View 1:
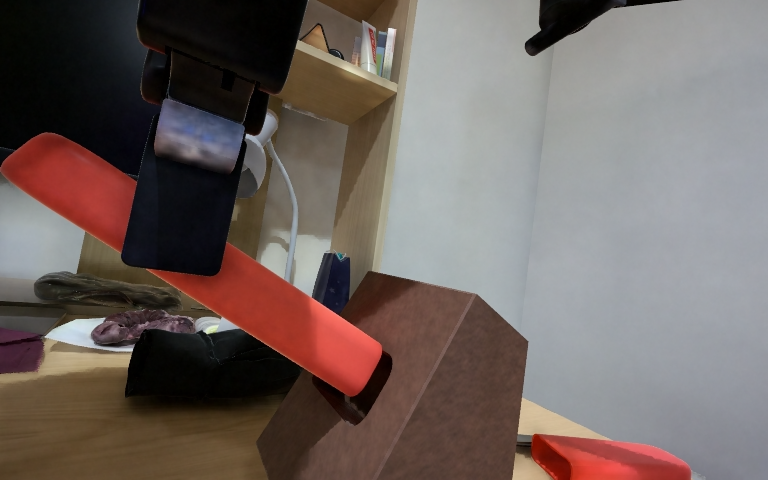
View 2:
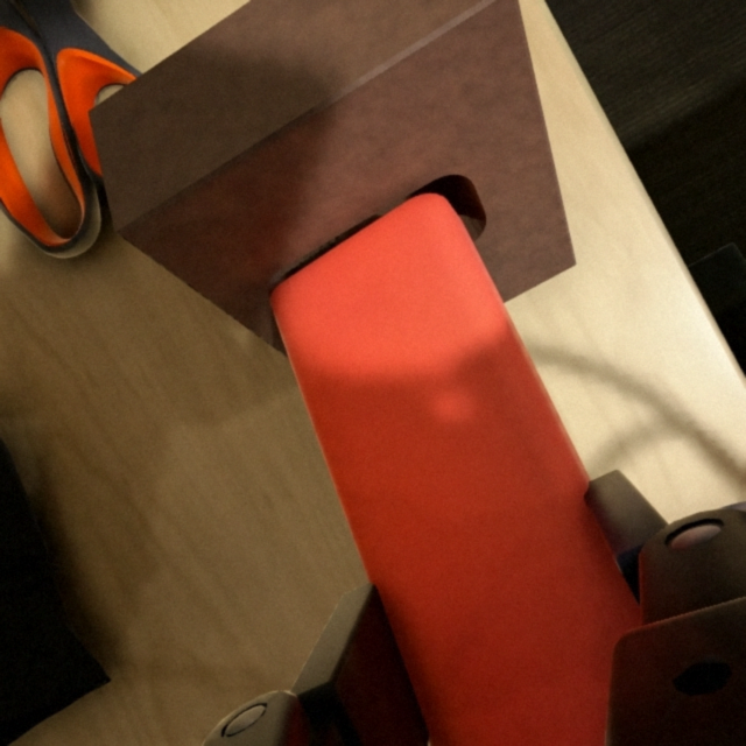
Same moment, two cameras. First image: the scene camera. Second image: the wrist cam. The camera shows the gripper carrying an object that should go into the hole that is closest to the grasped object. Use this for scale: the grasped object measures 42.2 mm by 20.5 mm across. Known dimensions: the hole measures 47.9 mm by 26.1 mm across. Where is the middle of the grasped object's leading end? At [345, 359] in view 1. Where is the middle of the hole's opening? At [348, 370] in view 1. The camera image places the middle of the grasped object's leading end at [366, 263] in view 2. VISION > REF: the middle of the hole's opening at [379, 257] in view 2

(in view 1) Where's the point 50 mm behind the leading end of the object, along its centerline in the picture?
[234, 288]
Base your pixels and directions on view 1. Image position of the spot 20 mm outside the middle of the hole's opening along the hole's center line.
[307, 345]
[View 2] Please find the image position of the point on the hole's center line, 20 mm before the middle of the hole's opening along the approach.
[413, 332]
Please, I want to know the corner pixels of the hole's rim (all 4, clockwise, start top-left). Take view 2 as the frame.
[253, 284], [464, 161], [493, 232], [311, 333]
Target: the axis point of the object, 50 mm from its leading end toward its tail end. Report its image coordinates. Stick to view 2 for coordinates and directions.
[457, 479]
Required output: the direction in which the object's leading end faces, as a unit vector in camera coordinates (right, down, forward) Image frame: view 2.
[-0.32, -0.83, 0.46]
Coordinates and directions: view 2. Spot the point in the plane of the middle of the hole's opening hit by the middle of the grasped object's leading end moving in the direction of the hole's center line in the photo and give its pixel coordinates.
[363, 257]
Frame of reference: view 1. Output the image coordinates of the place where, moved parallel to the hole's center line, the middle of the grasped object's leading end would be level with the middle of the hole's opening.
[349, 361]
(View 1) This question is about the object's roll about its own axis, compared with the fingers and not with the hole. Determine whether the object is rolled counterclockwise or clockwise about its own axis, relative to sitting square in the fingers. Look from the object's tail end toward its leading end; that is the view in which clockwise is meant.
Counterclockwise
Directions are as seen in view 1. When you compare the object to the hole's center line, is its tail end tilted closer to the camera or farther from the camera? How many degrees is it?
Farther, 1°
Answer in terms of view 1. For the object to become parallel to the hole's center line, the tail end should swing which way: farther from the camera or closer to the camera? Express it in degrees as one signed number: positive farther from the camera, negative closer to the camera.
-1
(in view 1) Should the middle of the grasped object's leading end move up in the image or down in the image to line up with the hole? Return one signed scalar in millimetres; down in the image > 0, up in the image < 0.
+3
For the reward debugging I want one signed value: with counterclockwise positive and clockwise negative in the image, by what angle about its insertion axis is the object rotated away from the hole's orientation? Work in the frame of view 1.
6°
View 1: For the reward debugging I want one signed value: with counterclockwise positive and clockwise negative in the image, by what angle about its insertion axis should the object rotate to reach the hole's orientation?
-6°
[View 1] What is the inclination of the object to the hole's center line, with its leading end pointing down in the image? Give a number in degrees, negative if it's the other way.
+1
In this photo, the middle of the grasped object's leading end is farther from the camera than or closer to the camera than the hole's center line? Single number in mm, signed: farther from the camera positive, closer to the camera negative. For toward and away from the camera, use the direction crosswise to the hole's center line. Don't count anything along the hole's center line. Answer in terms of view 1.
+3
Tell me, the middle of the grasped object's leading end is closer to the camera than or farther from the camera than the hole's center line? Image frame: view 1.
Farther
